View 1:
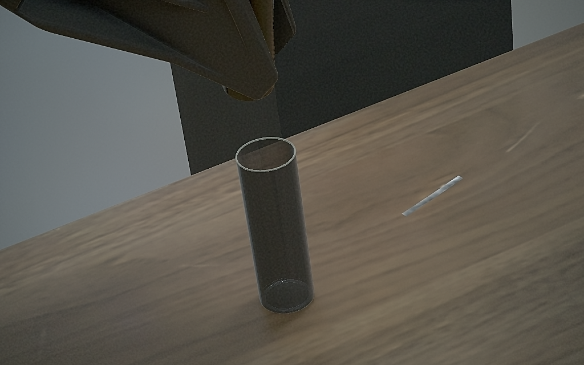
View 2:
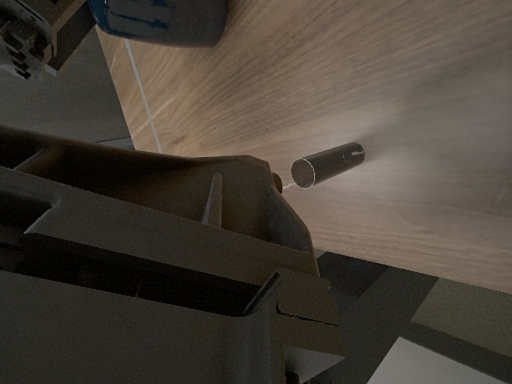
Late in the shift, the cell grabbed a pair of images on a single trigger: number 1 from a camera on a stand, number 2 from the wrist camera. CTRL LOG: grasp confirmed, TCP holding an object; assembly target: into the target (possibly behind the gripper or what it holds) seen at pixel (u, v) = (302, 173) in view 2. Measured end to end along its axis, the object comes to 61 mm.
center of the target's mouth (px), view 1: (265, 153)
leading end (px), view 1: (248, 83)
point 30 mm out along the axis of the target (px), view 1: (252, 70)
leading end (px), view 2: (272, 187)
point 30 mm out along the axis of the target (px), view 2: (264, 188)
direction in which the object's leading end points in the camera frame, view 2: [0.80, -0.05, 0.59]
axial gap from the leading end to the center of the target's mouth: 25.8 mm
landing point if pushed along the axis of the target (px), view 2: (304, 174)
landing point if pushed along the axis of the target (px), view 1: (259, 154)
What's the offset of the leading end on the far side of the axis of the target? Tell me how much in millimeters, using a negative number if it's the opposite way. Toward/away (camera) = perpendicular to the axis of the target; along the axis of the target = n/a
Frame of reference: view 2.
-1.6
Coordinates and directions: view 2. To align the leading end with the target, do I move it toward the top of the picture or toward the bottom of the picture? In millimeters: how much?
1.0 mm up
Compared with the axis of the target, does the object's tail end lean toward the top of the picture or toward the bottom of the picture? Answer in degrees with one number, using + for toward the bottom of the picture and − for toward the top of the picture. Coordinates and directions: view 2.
-14
